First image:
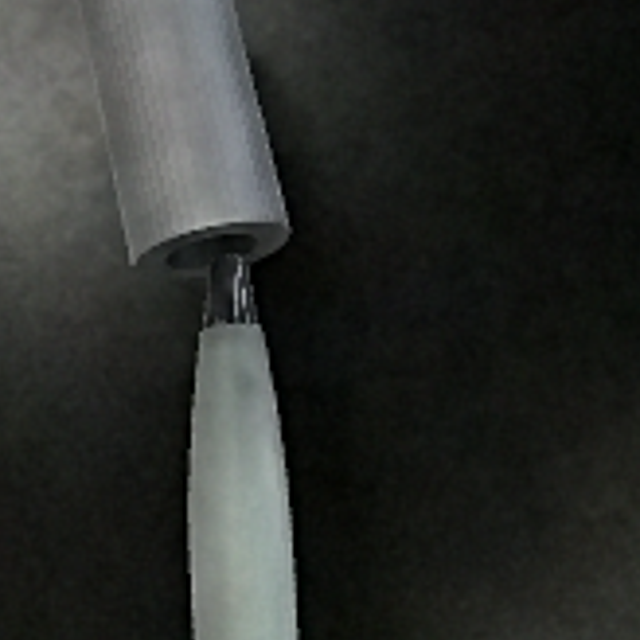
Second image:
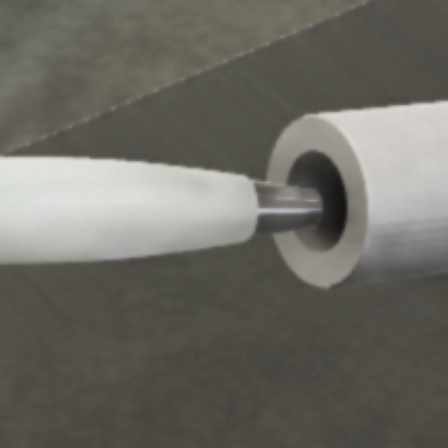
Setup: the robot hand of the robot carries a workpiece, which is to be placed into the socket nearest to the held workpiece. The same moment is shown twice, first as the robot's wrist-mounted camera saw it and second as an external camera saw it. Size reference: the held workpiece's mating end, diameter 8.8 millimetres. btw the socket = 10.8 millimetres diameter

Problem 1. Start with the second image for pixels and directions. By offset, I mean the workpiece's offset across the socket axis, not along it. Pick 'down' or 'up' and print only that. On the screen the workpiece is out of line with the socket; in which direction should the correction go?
up
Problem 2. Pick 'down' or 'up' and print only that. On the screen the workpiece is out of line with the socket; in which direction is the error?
down
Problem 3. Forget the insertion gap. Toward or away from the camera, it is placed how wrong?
Too much toward the camera
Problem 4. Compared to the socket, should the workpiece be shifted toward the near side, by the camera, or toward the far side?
Toward the far side, 1 mm.
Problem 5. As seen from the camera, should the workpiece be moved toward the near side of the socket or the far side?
far
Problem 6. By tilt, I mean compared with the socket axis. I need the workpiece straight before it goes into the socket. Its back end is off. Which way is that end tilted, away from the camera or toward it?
Away from the camera.
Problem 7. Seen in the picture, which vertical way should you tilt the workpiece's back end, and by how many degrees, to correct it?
Down, 5.2°
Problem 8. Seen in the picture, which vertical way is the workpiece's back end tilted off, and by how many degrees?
Up, 5.2°
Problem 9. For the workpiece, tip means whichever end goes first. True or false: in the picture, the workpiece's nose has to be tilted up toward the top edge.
True
